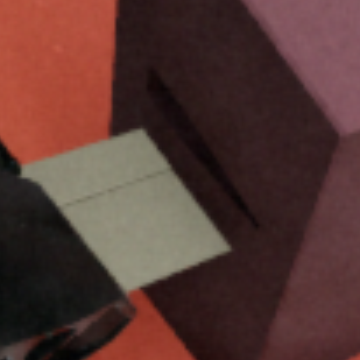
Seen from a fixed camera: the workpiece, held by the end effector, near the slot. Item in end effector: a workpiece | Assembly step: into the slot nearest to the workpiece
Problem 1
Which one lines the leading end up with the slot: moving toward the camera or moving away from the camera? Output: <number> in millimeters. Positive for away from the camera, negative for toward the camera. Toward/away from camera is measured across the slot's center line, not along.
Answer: -6.3

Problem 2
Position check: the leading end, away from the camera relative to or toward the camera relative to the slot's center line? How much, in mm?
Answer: 6.3 mm away

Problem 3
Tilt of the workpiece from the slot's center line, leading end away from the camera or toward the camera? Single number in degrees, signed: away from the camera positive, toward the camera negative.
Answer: 1
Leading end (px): (187, 190)
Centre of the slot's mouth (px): (204, 153)
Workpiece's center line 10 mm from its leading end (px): (122, 214)
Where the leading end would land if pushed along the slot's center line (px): (196, 187)
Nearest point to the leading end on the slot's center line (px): (194, 157)
